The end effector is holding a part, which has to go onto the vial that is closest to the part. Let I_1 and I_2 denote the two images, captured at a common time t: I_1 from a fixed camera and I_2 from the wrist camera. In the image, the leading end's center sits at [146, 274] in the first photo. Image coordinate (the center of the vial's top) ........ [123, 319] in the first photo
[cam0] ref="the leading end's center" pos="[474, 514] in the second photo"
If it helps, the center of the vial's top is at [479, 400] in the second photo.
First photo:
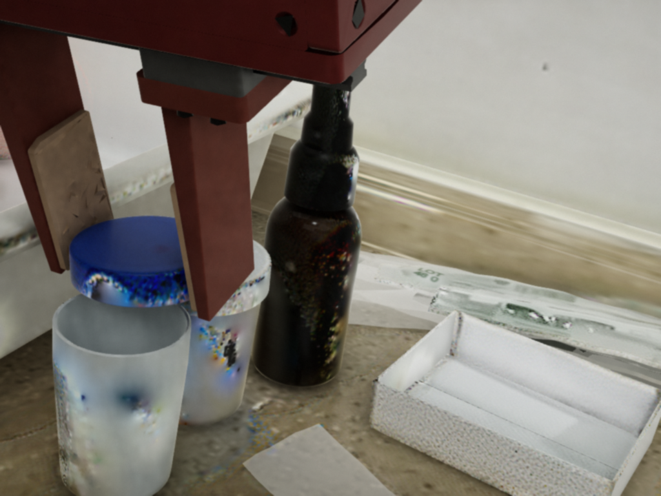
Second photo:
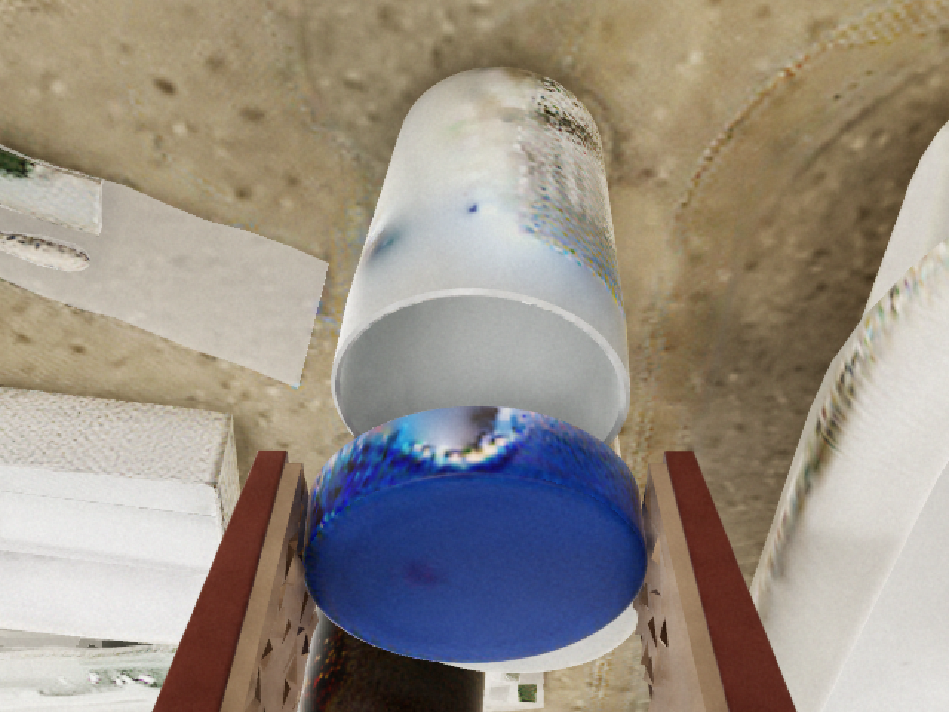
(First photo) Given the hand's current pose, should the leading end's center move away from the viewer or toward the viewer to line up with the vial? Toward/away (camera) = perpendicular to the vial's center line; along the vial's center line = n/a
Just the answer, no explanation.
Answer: toward
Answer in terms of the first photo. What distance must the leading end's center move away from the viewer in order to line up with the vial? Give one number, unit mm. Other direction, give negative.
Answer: -7.9
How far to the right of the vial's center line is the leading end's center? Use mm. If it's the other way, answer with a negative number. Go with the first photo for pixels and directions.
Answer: 5.7
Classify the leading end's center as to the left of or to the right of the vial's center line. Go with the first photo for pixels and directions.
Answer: right
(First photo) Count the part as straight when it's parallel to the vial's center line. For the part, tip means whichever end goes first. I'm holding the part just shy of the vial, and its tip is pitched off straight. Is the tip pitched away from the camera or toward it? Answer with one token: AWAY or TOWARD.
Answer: TOWARD
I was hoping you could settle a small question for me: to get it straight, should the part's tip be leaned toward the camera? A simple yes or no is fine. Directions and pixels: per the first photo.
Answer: No
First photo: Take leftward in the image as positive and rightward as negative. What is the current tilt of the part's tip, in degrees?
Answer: -4°
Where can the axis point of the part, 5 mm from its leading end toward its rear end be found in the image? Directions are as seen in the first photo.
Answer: [146, 257]
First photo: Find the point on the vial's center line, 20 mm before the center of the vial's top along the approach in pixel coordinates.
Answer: [126, 252]
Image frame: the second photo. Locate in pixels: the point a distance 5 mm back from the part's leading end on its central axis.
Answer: [474, 548]
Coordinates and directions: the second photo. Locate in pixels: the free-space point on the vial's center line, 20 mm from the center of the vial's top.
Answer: [468, 538]
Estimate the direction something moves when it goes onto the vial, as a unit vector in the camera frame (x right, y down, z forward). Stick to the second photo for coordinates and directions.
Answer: [0.06, -0.72, 0.69]
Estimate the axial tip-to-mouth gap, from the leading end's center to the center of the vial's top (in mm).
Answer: 9.8
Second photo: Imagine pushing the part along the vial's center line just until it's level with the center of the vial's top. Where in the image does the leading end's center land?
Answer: [479, 451]
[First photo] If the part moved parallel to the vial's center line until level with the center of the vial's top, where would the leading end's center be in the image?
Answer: [145, 305]
